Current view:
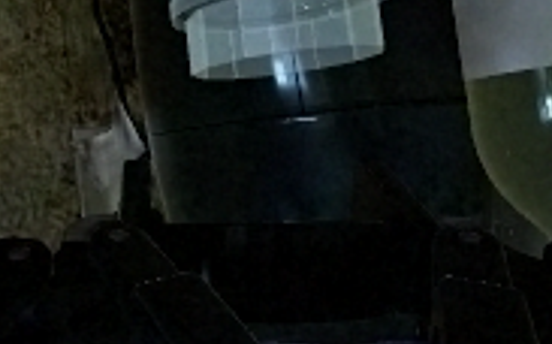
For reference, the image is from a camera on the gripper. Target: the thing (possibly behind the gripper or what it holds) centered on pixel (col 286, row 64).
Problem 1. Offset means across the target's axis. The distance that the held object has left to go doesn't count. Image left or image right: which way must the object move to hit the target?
Image right

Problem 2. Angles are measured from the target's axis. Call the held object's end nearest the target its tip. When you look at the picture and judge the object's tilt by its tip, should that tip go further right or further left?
The tip should go further left.

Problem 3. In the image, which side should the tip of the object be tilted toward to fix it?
Left

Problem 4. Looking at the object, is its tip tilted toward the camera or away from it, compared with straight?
away

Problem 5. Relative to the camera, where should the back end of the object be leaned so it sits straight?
Away from the camera

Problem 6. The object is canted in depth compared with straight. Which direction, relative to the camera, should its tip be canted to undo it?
Toward the camera
